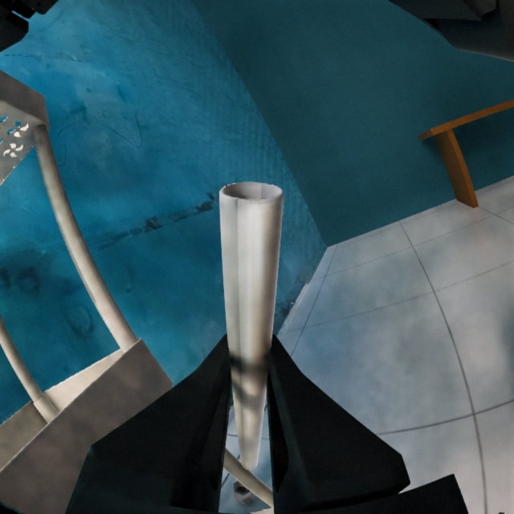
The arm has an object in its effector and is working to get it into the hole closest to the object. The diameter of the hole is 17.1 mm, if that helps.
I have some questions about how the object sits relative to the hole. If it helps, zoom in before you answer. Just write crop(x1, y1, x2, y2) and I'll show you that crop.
crop(200, 414, 300, 514)
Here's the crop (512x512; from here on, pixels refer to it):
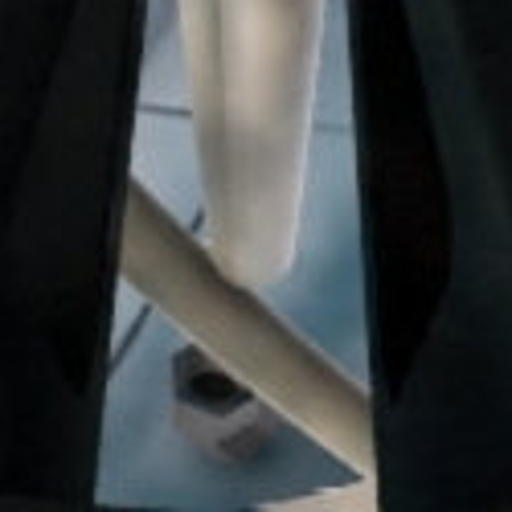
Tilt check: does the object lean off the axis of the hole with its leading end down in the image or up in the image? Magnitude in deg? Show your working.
Leading end at [251, 251]
50 mm back along its center line: [251, 184]
If it were straight, that would be at [273, 155]
The difference has a component of 28.7 px down in the image
At about 5.48 px/mm, that's 28.7 / 5.48 = 5.2 mm
Its back end leans asin(5.2 / 50) = 6° that way, so its leading end points up in the image
Final answer: up, 6°
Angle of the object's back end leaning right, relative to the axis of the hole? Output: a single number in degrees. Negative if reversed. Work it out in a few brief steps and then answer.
Leading end at [251, 251]
50 mm back along its center line: [251, 184]
If it were straight, that would be at [273, 155]
The difference has a component of 21.1 px left
At about 6.48 px/mm, that's 21.1 / 6.48 = 3.3 mm
Its back end leans asin(3.3 / 50) = 4° that way, so its leading end points right
Final answer: -4
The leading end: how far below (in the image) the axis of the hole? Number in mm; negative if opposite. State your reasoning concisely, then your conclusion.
Leading end at [251, 251], hole at [217, 374]
Gap along the axis ≈ 145.5 mm
Pushed straight in, it lands at [215, 402]
Its miss has a component of 28.3 px down in the image
Scale that way ≈ 3.13 px/mm
Offset = 28.3 / 3.13 = 9.0 mm
Final answer: +9.0
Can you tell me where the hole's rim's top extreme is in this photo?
[217, 348]
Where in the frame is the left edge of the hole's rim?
[185, 372]
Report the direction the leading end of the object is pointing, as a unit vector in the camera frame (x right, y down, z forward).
[-0.02, 0.85, 0.53]
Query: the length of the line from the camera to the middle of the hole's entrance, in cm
41.4 cm
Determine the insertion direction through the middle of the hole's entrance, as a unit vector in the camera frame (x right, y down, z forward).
[-0.09, 0.90, 0.43]
